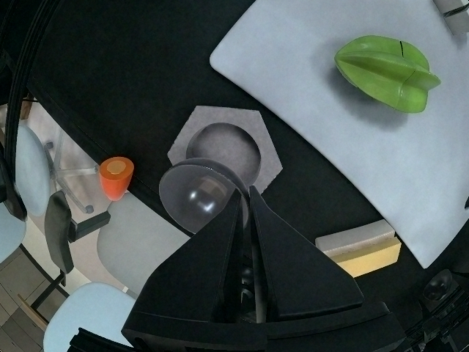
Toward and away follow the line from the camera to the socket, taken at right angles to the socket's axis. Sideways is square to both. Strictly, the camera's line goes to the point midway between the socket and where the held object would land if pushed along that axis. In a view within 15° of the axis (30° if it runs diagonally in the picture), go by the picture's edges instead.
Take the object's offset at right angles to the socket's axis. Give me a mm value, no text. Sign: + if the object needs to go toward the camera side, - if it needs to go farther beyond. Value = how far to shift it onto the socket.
10.4

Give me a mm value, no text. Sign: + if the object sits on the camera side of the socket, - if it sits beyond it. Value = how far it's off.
-10.4

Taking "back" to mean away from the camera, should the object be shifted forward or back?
forward

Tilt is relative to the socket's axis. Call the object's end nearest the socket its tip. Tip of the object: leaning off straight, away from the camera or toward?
Toward

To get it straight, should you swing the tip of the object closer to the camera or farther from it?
farther

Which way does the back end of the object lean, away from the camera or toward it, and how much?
Away from the camera, 16 degrees.
